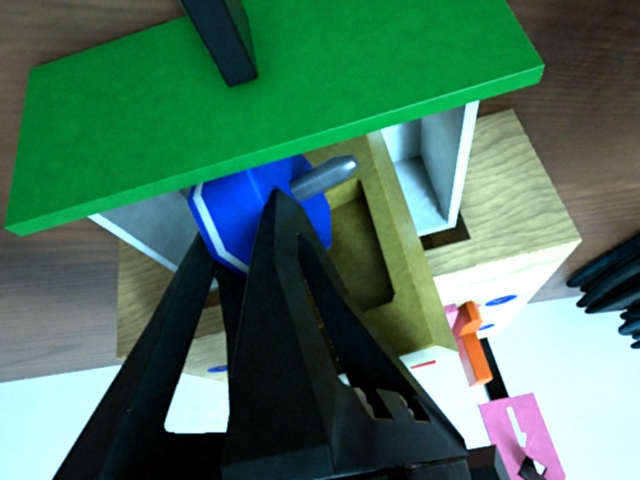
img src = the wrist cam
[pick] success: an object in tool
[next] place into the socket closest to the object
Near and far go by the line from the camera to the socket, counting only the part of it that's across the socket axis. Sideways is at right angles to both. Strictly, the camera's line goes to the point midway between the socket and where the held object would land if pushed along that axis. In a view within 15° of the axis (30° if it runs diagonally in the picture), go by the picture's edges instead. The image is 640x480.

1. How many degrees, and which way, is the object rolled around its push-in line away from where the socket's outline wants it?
3° clockwise.
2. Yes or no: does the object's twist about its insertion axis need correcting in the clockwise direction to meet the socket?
No
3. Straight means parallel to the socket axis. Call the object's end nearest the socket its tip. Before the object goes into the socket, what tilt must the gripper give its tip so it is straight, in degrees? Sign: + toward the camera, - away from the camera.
-12°
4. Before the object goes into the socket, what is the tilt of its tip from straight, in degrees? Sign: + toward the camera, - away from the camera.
+12°
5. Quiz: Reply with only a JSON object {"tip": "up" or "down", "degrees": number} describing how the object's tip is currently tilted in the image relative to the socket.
{"tip": "down", "degrees": 10}
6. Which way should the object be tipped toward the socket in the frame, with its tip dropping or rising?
rising
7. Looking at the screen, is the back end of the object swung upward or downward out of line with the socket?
upward
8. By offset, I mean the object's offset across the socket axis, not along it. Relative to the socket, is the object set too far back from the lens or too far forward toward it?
Too far back from the lens, 13.7 mm.
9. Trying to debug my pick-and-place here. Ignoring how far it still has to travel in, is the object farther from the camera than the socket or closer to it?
Farther
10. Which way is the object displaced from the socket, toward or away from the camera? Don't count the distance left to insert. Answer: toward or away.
away
